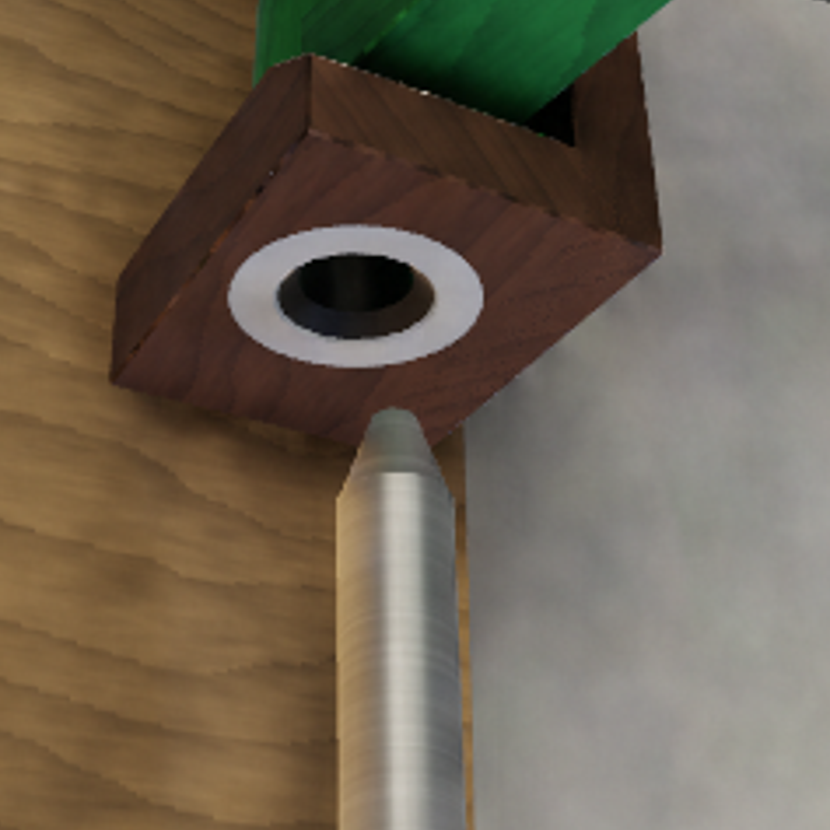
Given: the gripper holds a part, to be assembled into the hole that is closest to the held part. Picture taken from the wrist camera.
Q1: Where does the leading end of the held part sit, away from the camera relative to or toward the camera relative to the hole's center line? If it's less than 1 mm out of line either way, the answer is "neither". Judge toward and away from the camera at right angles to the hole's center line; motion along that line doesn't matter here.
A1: neither
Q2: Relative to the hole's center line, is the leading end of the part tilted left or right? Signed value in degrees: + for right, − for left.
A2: -1
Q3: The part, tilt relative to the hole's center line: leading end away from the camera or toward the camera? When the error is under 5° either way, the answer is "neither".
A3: neither
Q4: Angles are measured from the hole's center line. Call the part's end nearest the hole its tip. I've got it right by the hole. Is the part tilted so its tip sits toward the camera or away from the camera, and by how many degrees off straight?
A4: Tip away from the camera, 4°
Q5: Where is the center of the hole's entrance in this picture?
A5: (355, 298)
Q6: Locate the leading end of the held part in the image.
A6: (393, 418)
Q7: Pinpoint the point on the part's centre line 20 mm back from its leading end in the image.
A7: (398, 645)
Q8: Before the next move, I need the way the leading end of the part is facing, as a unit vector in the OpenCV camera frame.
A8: [-0.01, -0.91, 0.41]
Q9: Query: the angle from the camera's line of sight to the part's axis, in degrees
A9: 57
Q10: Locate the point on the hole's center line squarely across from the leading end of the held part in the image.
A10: (355, 418)
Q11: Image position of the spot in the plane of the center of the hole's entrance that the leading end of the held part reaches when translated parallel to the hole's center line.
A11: (391, 298)
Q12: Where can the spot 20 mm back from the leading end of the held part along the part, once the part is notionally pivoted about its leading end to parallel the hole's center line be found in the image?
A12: (396, 652)
